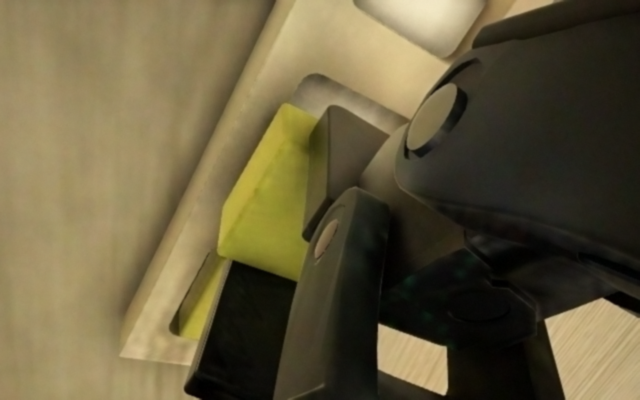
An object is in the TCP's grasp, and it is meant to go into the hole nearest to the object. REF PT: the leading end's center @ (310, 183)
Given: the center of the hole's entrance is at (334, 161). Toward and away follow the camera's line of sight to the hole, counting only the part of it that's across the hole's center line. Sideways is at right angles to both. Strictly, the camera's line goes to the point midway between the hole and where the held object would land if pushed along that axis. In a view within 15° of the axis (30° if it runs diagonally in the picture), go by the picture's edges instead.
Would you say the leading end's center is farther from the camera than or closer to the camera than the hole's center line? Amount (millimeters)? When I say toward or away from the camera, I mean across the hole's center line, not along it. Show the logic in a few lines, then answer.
Leading end at (310, 183), hole at (334, 161)
Gap along the axis ≈ 8.9 mm
Pushed straight in, it lands at (301, 164)
Its miss has a component of 12.6 px closer to the camera
Scale that way ≈ 3.4 px/mm
Offset = 12.6 / 3.4 = 3.7 mm
=> closer, 3.7 mm
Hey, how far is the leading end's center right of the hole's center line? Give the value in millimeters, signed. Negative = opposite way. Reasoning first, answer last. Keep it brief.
Leading end at (310, 183), hole at (334, 161)
Gap along the axis ≈ 8.9 mm
Pushed straight in, it lands at (301, 164)
Its miss has a component of 30.2 px left
Scale that way ≈ 4.04 px/mm
Offset = 30.2 / 4.04 = 7.5 mm
=> -7.5
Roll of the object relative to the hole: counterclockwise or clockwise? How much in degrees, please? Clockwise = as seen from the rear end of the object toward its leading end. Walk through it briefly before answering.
Across its leading end, its midline runs from (250, 157) to (364, 207)
Matched to the hole, that would run from (250, 156) to (364, 207)
So it's rolled about 0°
=> 0°
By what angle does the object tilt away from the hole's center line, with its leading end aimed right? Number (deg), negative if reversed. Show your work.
Leading end at (310, 183)
10 mm back along its center line: (314, 210)
If it were straight, that would be at (321, 207)
The difference has a component of 8.0 px left
At about 4.7 px/mm, that's 8.0 / 4.7 = 1.7 mm
Its rear end leans asin(1.7 / 10) = 10° that way, so its leading end points right
=> 10
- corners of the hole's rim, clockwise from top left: (308, 67), (427, 128), (354, 234), (238, 195)
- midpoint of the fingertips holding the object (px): (316, 204)
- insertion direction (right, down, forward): [-0.25, -0.55, 0.80]
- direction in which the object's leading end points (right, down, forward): [-0.09, -0.60, 0.80]
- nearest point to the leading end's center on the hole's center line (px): (345, 180)
